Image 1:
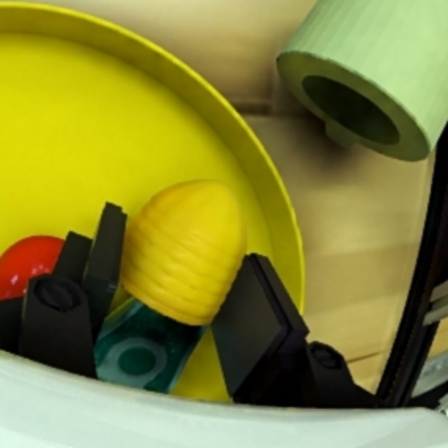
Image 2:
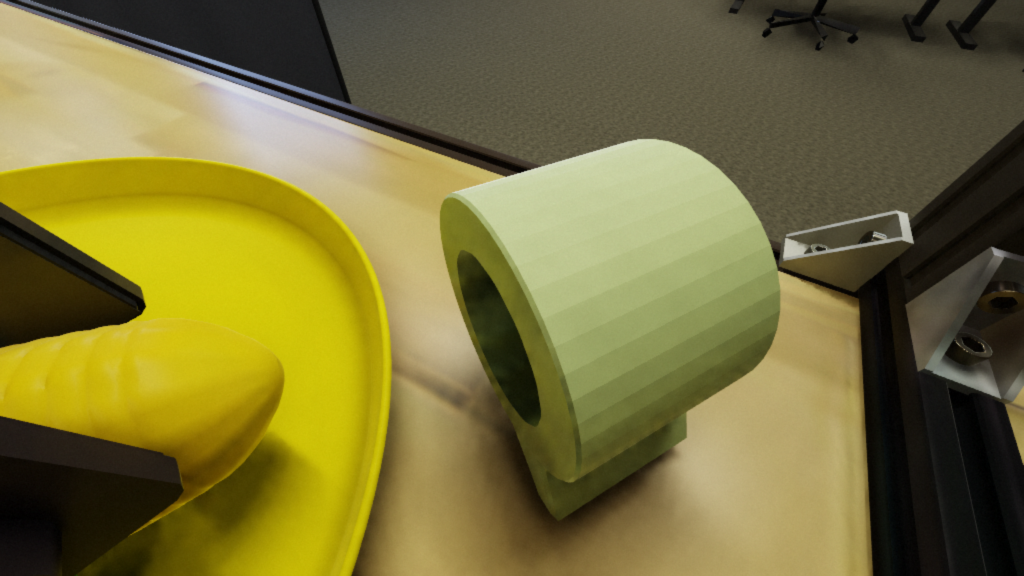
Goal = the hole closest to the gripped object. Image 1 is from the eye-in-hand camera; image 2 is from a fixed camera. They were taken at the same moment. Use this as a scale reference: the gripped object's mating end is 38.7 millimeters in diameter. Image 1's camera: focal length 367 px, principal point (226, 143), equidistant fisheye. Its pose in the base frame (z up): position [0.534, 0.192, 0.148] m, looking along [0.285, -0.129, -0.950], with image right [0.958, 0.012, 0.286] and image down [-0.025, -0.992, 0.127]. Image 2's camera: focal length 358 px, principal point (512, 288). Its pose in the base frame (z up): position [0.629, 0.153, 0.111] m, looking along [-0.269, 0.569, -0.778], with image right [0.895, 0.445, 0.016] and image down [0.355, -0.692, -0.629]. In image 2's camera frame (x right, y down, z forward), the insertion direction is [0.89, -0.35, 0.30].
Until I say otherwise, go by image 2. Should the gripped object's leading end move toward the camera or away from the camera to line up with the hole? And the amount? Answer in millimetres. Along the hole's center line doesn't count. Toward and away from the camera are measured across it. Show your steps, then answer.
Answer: Image 2: leading end at (280, 366), hole at (493, 337)
Image 1: leading end at (224, 183), hole at (349, 111)
Let g be the gap along the axis, d the offset away from image 2's camera, and s the offset downward in image 2
s ≈ -11.8 mm
In image 2 it looks 46.3 mm out along the axis: 0.98 g + 0.21 d + 0.02 s = 46.3
In image 1 it looks -21.1 mm across the axis (right is positive): -0.91 d + 0.42 s = -21.1
Solving: g = 43.7 mm, d = 17.7 mm
Answer: toward, 17.7 mm
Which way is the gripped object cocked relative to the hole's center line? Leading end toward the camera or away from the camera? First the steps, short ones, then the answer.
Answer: Leading end at (280, 366)
30 mm back along its center line: (108, 430)
If it were straight, that would be at (117, 429)
The difference has a component of 9.2 px toward the camera
At about 4.2 px/mm, that's 9.2 / 4.2 = 2.2 mm
Its back end leans asin(2.2 / 30) = 4° that way, so its leading end points away from the camera
Answer: away
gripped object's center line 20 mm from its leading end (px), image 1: (192, 235)
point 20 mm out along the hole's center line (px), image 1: (319, 160)
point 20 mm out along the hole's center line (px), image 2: (401, 377)
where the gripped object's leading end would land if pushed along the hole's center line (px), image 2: (461, 296)
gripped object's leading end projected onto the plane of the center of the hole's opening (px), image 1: (298, 76)
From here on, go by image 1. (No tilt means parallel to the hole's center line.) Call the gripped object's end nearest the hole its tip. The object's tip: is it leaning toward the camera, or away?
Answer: away
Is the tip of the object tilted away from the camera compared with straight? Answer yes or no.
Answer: yes
